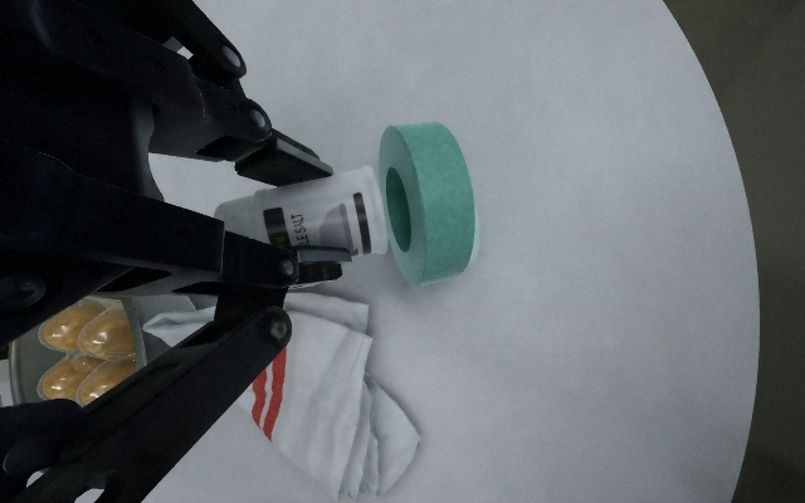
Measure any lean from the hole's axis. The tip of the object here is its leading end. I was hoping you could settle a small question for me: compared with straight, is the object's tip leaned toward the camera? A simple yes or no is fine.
Yes
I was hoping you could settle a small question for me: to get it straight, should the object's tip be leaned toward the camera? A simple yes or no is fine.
No
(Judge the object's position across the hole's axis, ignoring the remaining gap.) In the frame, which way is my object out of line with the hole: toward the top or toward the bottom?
top
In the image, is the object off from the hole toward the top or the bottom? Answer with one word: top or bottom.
top
